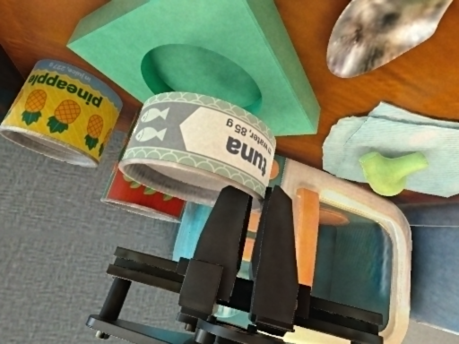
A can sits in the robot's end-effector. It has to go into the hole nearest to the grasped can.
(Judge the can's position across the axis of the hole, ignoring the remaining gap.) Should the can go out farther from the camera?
Yes
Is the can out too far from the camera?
No
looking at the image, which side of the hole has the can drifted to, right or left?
right
